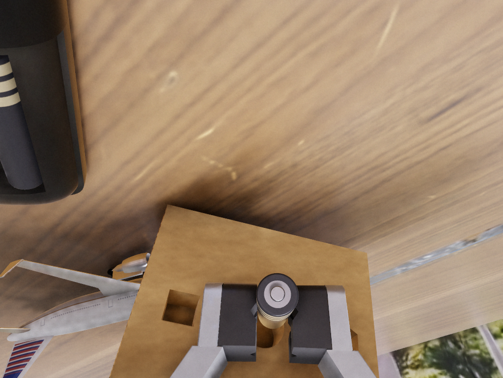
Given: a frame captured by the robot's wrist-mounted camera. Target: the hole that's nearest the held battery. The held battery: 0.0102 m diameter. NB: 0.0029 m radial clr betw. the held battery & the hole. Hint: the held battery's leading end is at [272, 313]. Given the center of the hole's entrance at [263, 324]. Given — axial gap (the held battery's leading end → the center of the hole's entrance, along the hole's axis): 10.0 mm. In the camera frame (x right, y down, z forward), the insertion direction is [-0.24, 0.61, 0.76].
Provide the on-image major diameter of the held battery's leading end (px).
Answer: 31

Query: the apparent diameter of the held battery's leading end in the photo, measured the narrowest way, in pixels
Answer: 29

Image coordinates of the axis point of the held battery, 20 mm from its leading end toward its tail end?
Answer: [274, 306]

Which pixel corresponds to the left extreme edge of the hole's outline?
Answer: [241, 323]

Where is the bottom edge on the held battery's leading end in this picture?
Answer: [273, 328]

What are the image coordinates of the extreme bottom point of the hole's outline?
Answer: [263, 348]

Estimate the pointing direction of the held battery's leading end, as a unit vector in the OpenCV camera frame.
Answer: [0.03, 0.41, 0.91]

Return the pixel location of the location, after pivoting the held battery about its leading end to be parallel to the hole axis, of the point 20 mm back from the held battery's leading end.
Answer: [291, 289]

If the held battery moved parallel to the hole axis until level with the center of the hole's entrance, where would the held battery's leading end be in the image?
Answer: [264, 322]

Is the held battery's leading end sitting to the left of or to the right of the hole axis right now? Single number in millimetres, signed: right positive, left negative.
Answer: 1

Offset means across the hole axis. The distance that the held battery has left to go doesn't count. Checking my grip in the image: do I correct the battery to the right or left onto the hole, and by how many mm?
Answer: Left, 1 mm

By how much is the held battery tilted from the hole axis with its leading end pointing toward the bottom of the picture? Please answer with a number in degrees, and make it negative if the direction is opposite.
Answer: -15

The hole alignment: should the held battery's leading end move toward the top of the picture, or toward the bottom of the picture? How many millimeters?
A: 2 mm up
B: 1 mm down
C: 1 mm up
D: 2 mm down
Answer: B

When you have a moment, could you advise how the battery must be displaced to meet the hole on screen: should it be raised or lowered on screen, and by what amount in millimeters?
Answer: Lowered, 1 mm

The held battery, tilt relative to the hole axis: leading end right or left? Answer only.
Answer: right

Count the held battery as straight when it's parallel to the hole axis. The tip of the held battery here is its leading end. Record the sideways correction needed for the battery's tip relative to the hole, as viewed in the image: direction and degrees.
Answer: Left, 15°
